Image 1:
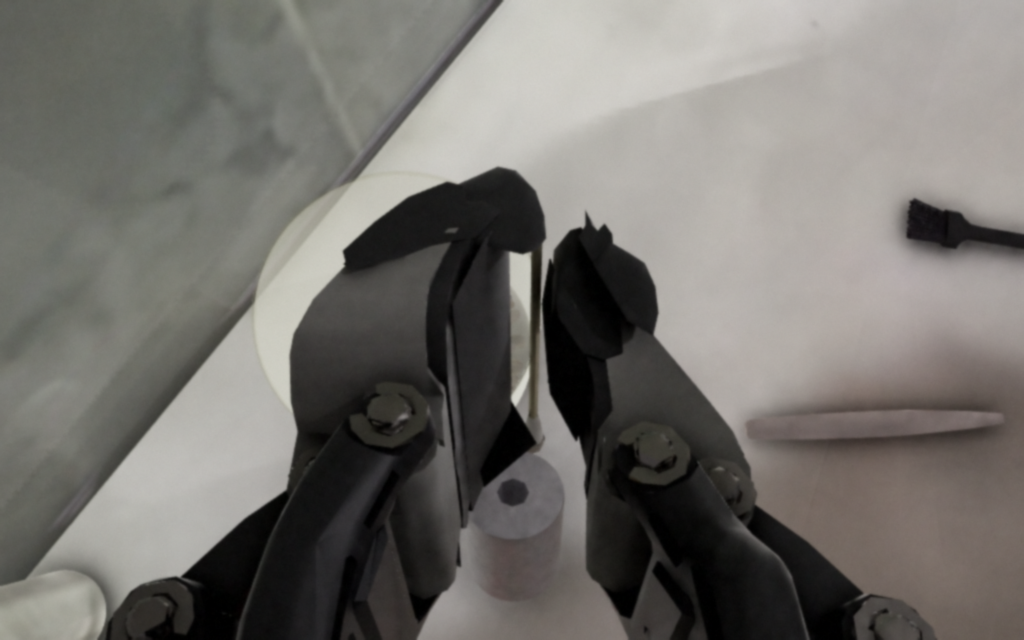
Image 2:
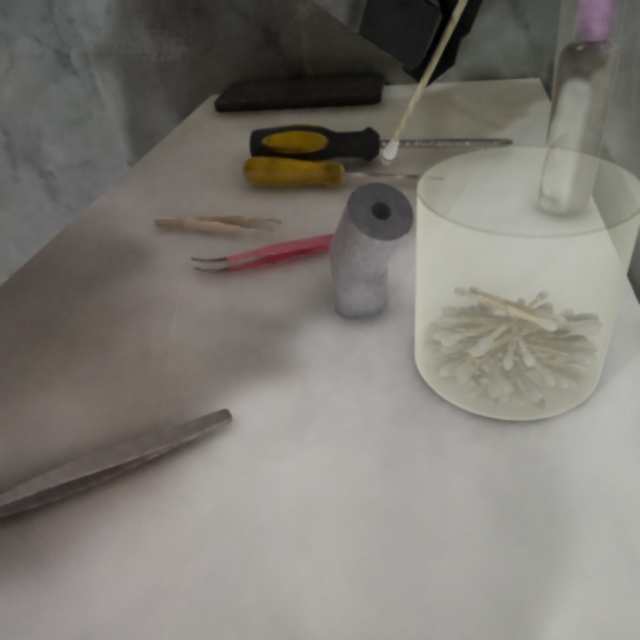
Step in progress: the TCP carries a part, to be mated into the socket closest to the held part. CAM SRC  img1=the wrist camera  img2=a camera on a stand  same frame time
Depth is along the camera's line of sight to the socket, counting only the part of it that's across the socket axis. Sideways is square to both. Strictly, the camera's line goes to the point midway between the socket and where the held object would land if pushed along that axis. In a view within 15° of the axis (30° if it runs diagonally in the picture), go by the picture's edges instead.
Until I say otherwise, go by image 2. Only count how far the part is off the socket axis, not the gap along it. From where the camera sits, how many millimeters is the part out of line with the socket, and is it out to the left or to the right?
7 mm, to the left
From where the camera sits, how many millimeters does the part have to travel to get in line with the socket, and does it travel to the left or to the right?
7 mm, to the right
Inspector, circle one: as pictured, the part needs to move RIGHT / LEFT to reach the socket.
Right
